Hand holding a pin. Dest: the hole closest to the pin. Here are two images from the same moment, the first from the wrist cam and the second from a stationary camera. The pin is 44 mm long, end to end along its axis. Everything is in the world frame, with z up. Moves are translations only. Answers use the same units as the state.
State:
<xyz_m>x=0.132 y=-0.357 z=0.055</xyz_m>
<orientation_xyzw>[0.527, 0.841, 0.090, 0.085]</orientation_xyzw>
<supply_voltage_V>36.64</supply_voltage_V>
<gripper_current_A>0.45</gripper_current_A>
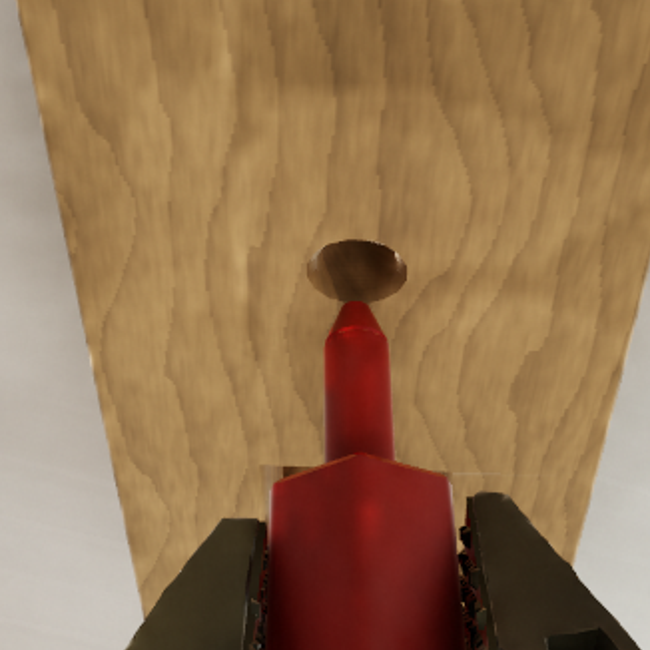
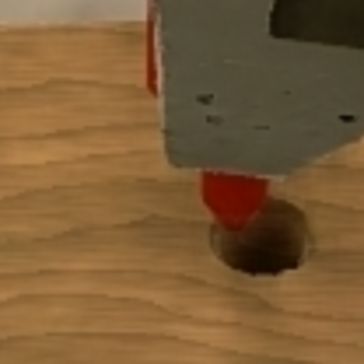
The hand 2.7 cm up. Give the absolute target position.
x=0.132 y=-0.357 z=0.082
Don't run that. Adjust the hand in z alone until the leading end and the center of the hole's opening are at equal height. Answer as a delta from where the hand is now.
x=0.000 y=0.000 z=-0.002
